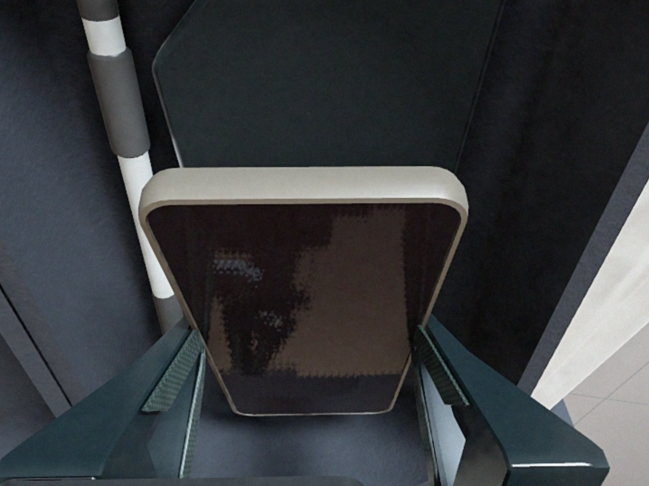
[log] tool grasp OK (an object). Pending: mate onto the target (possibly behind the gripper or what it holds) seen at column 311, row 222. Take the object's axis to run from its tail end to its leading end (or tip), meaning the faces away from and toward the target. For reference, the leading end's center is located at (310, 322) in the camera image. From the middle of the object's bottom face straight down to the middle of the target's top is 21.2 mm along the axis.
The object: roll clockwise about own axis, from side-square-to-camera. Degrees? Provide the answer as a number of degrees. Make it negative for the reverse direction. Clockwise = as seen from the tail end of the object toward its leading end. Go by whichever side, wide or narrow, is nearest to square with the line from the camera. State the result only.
-1

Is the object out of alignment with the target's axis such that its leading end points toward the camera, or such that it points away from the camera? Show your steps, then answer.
Leading end at (310, 322)
10 mm back along its center line: (310, 349)
If it were straight, that would be at (310, 345)
The difference has a component of 4.4 px away from the camera
At about 1.82 px/mm, that's 4.4 / 1.82 = 2.4 mm
Its tail end leans asin(2.4 / 10) = 14° that way, so its leading end points toward the camera
So: Toward

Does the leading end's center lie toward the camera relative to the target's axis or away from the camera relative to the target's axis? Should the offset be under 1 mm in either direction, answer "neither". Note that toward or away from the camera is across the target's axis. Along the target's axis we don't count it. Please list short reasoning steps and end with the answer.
Leading end at (310, 322), target at (311, 222)
Gap along the axis ≈ 21.2 mm
Pushed straight on, it lands at (310, 278)
Its miss has a component of 55.6 px away from the camera
Scale that way ≈ 2.06 px/mm
Offset = 55.6 / 2.06 = 27.0 mm
So: Away
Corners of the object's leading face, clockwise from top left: (136, 164), (468, 162), (388, 393), (237, 395)
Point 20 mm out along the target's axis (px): (311, 263)
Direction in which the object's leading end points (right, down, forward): [-0.02, -0.85, 0.53]
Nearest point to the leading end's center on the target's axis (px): (311, 266)
